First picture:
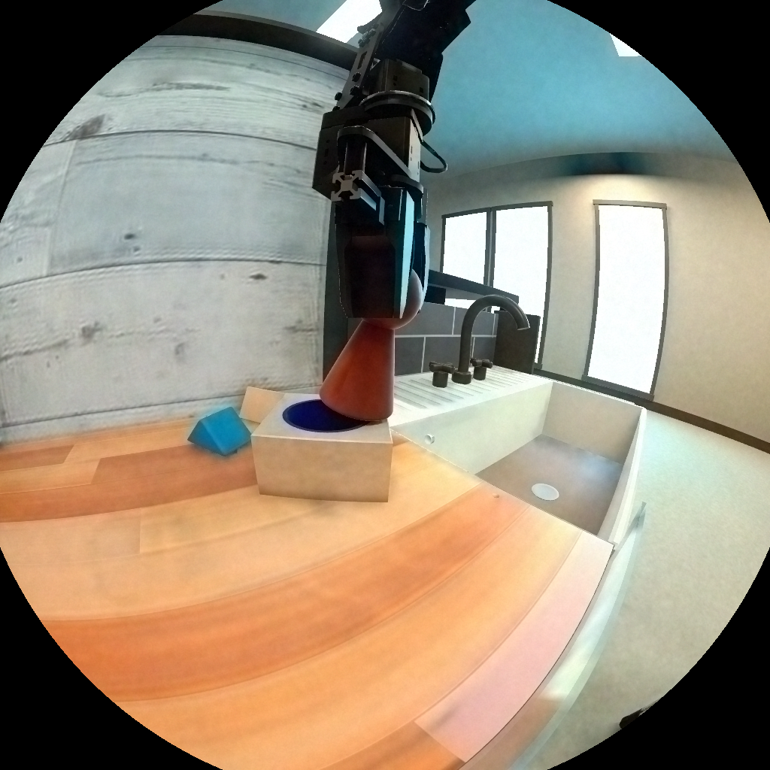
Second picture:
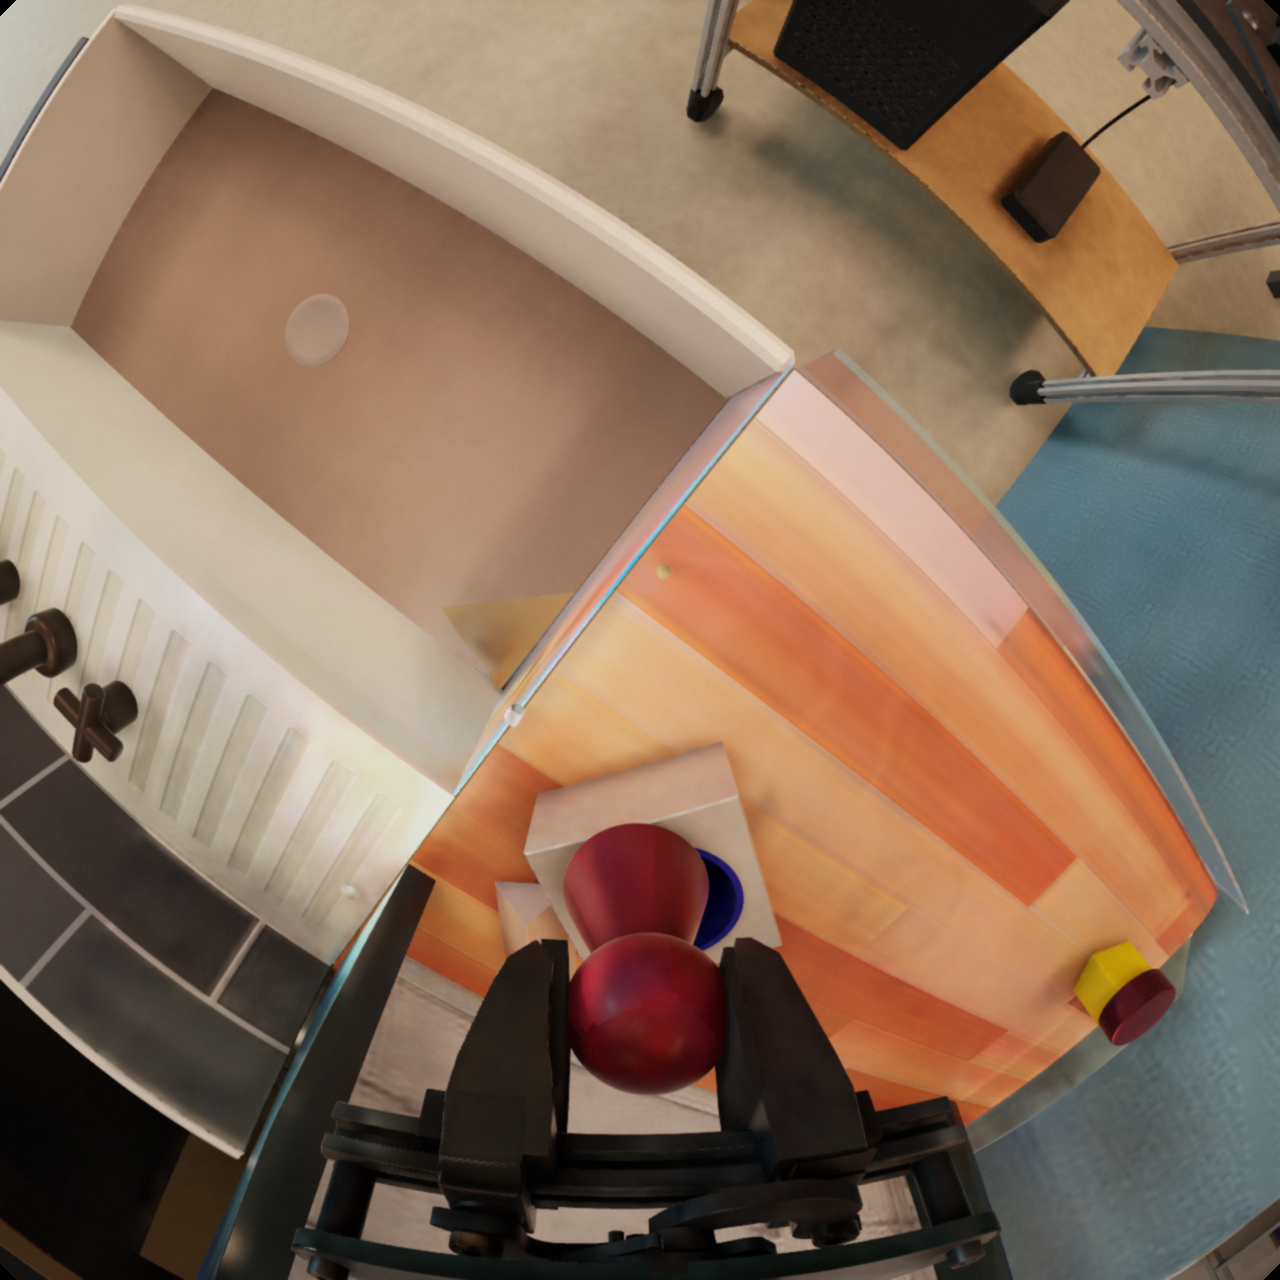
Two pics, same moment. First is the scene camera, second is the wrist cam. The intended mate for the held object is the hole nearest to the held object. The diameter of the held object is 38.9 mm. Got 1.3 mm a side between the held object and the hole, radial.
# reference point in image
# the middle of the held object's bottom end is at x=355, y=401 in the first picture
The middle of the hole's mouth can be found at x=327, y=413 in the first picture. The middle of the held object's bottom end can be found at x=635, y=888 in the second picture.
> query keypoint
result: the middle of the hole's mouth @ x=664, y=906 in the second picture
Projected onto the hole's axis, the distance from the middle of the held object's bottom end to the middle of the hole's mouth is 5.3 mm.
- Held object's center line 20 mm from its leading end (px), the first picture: x=366, y=365
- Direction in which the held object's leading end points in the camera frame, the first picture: [-0.29, 0.90, 0.33]
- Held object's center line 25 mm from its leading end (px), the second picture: x=639, y=934
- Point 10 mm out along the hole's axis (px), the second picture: x=666, y=930
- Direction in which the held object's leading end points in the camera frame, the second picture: [-0.04, -0.05, 1.00]
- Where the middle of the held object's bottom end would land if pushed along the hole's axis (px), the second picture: x=635, y=875
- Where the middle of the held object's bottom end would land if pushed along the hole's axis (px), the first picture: x=355, y=411
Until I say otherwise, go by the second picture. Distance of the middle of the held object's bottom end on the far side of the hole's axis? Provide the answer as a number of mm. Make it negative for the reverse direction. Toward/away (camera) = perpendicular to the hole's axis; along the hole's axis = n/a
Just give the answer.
-12
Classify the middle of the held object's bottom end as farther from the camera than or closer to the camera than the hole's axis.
Closer
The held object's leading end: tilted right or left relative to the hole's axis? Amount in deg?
2° left
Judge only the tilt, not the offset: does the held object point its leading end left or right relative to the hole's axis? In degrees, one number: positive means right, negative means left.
-2
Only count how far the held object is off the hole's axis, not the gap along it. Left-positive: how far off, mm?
8 mm
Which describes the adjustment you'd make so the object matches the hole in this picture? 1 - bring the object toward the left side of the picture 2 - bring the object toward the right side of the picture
2
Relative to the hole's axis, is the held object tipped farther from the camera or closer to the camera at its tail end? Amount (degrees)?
14° closer
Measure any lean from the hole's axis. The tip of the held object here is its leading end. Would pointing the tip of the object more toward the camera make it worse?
No
